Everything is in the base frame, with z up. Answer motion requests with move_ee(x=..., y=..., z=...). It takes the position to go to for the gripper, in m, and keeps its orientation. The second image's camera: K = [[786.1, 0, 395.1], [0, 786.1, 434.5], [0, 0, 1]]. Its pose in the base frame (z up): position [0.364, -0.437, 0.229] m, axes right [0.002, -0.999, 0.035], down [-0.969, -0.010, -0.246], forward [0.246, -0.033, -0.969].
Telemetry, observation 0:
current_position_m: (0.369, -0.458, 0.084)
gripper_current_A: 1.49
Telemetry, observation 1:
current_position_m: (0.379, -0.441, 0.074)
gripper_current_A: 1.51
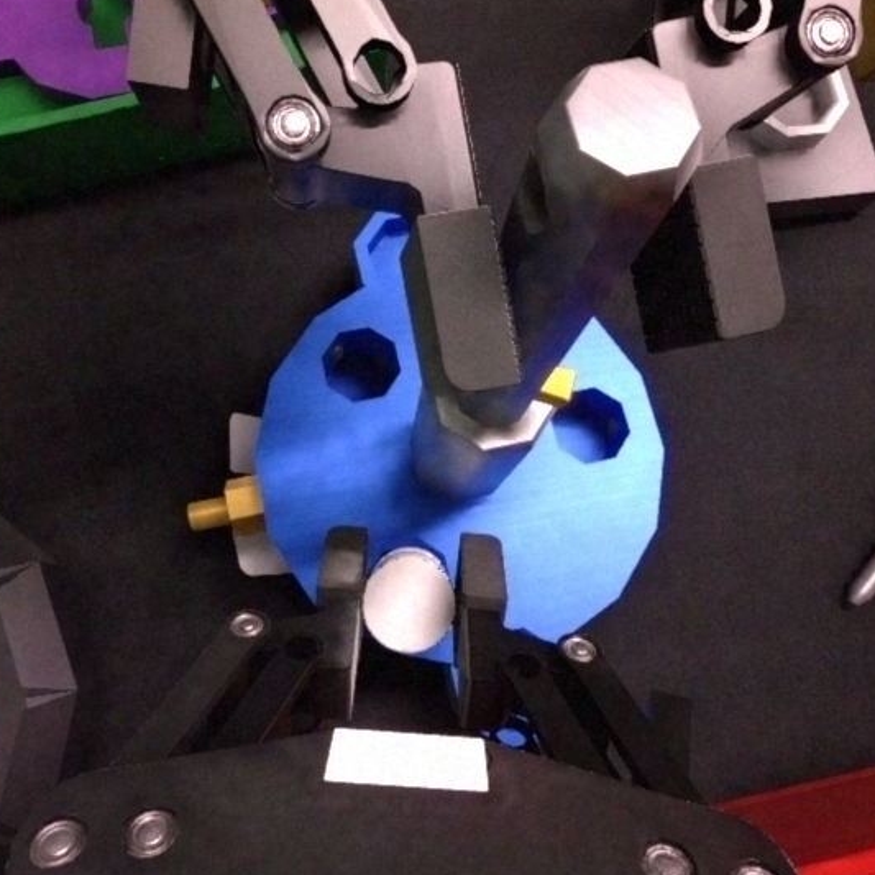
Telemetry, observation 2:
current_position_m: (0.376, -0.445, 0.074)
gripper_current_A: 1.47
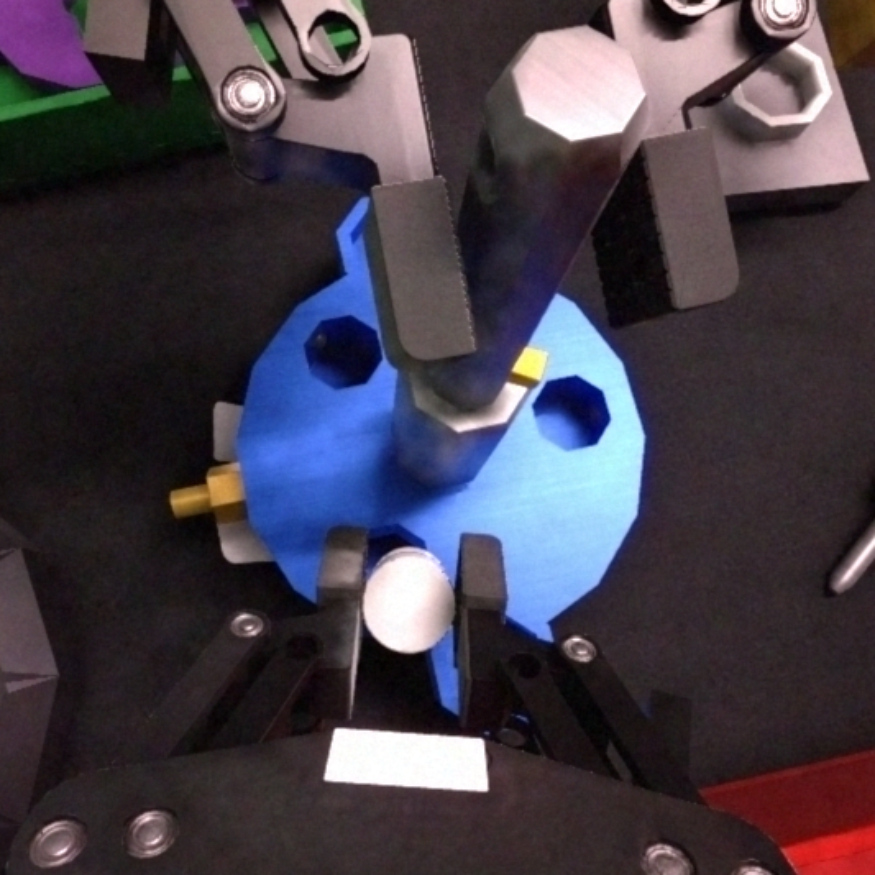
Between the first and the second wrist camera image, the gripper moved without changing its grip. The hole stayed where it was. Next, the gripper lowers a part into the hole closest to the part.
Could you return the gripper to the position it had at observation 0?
move_ee(x=0.369, y=-0.458, z=0.084)
